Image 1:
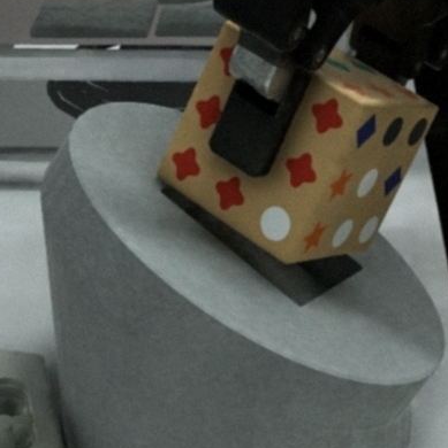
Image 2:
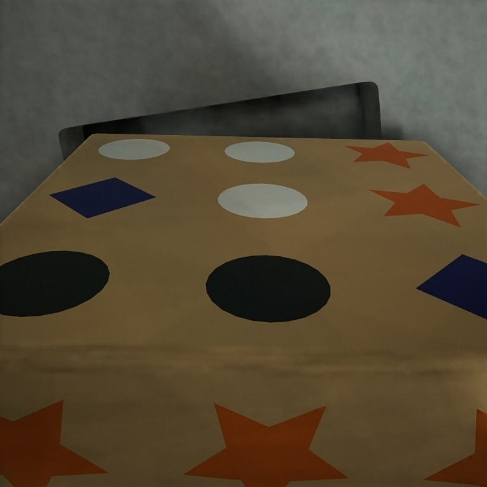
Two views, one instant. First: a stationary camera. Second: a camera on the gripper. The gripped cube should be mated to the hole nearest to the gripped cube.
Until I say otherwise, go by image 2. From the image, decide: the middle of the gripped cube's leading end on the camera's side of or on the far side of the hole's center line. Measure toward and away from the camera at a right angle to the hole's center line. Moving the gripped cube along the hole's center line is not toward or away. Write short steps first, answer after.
Image 2: leading end at (253, 279), hole at (239, 256)
Image 1: leading end at (264, 214), hole at (266, 231)
Let g be the gap along the axis, d the offset away from image 2's camera, and s the offset to the right in image 2
s ≈ 2.7 mm
In image 2 it looks 4.4 mm out along the axis: 0.34 g + 0.94 d - 0.04 s = 4.4
In image 1 it looks 4.2 mm out along the axis: 0.92 g + 0.13 d - 0.36 s = 4.2
Solving: g = 5.2 mm, d = 2.9 mm
Answer: Far side
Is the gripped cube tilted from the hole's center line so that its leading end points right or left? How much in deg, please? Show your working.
Leading end at (253, 279)
30 mm back along its center line: (255, 388)
If it were straight, that would be at (258, 360)
The difference has a component of 4.1 px left
At about 7.02 px/mm, that's 4.1 / 7.02 = 0.6 mm
Its back end leans asin(0.6 / 30) = 1° that way, so its leading end points right
Answer: Right, 1°
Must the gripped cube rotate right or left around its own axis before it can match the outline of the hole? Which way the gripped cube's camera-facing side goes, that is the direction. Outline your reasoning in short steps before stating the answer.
Across its leading end, its midline runs from (107, 276) to (399, 282)
Matched to the hole, that would run from (111, 296) to (401, 261)
So it's rolled about 10° right
Answer: Left
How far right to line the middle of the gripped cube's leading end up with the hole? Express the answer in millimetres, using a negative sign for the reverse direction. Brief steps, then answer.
Leading end at (253, 279), hole at (239, 256)
Gap along the axis ≈ 5.1 mm
Pushed straight in, it lands at (252, 269)
Its miss has a component of 13.4 px right
Scale that way ≈ 4.87 px/mm
Offset = 13.4 / 4.87 = 2.8 mm
Answer: -2.8
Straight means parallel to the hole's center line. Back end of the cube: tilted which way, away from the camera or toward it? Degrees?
Away from the camera, 9°
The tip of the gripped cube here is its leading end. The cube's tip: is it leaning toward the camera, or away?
toward
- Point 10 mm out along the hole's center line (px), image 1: (282, 208)
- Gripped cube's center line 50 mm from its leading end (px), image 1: (326, 85)
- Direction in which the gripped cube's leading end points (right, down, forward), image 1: [-0.43, 0.88, 0.21]
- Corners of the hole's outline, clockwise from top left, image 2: (55, 129), (378, 79), (395, 365), (126, 400)
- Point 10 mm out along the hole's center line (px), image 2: (239, 274)
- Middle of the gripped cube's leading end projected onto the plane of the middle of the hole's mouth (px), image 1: (256, 226)
